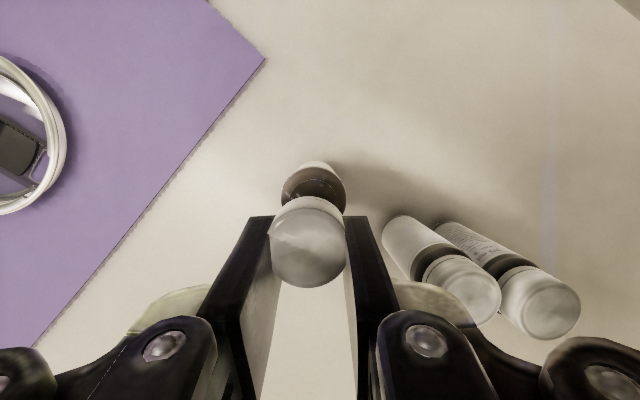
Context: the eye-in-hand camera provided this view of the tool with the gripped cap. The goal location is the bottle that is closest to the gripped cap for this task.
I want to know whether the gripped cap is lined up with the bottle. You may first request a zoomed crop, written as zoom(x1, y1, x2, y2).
zoom(210, 130, 370, 290)
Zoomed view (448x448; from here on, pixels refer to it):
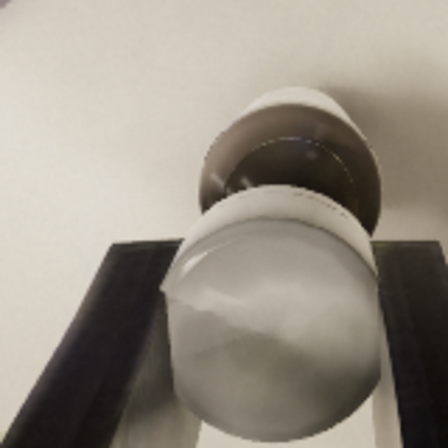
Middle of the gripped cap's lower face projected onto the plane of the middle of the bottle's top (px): (281, 256)
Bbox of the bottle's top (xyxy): [221, 141, 358, 276]
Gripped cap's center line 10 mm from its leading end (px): (273, 322)
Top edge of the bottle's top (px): (289, 141)
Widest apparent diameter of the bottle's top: 137 px
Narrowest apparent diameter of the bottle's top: 133 px
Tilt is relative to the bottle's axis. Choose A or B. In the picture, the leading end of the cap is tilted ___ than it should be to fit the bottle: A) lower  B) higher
B
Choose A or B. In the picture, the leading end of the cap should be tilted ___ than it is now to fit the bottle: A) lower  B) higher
A
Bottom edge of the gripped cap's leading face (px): (279, 382)
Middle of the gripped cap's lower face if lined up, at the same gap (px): (287, 233)
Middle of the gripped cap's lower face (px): (278, 286)
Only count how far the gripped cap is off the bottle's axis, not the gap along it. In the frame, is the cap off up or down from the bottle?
down
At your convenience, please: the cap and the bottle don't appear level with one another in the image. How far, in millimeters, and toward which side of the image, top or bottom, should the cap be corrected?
Toward the top, 5.6 mm
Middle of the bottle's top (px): (289, 210)
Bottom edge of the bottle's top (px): (289, 276)
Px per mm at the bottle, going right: 8.5
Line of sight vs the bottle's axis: 10.9°
